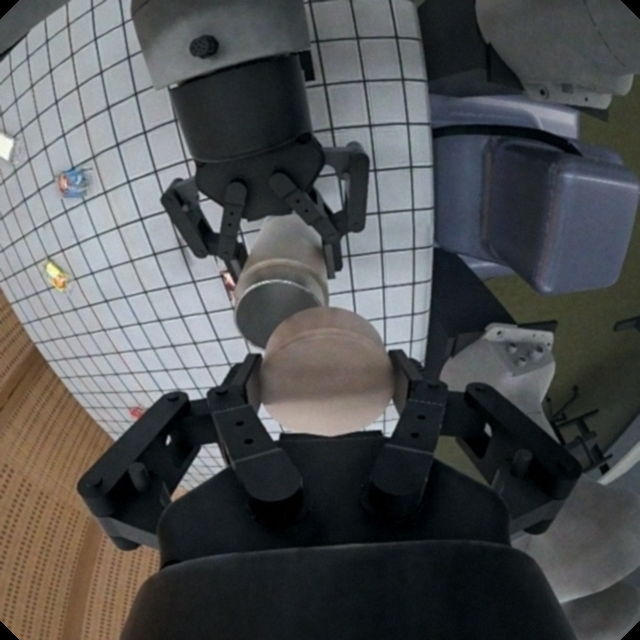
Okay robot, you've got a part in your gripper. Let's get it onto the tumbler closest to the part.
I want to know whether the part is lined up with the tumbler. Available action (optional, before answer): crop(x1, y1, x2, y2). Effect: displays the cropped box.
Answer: crop(180, 180, 450, 450)
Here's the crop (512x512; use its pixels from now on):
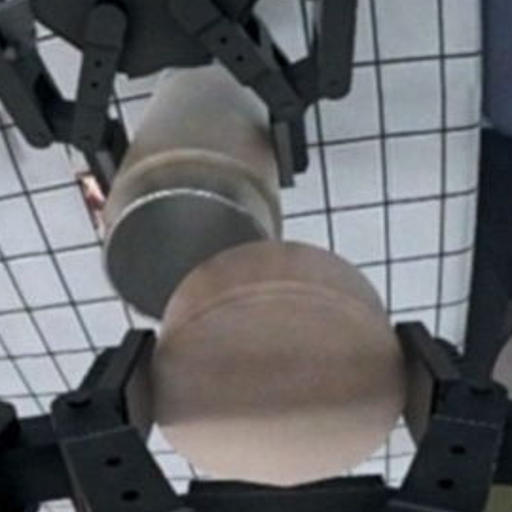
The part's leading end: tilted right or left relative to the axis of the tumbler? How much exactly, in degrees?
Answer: 1° right
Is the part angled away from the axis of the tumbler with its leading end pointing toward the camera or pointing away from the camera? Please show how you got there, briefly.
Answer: Leading end at (275, 345)
20 mm back along its center line: (278, 389)
If it were straight, that would be at (278, 400)
The difference has a component of 10.3 px toward the camera
At about 2.61 px/mm, that's 10.3 / 2.61 = 3.9 mm
Its back end leans asin(3.9 / 20) = 11° that way, so its leading end points away from the camera
Answer: away
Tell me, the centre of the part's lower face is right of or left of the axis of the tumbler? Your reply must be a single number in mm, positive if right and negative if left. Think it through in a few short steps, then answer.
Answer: Leading end at (275, 345), tumbler at (187, 266)
Gap along the axis ≈ 33.1 mm
Pushed straight on, it lands at (271, 273)
Its miss has a component of 84.6 px right
Scale that way ≈ 3.12 px/mm
Offset = 84.6 / 3.12 = 27.1 mm
Answer: 27.1
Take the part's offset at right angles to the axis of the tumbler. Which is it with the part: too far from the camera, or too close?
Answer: Too far from the camera, 1.4 mm.
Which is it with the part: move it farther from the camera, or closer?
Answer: Move it closer to the camera, 1.4 mm.
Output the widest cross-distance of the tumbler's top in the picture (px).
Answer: 175
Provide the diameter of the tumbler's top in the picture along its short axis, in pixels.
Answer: 141
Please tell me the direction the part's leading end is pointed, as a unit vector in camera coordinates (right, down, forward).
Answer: [-0.01, -0.42, 0.91]
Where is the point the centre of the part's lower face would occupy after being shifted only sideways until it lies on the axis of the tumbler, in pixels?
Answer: (177, 338)
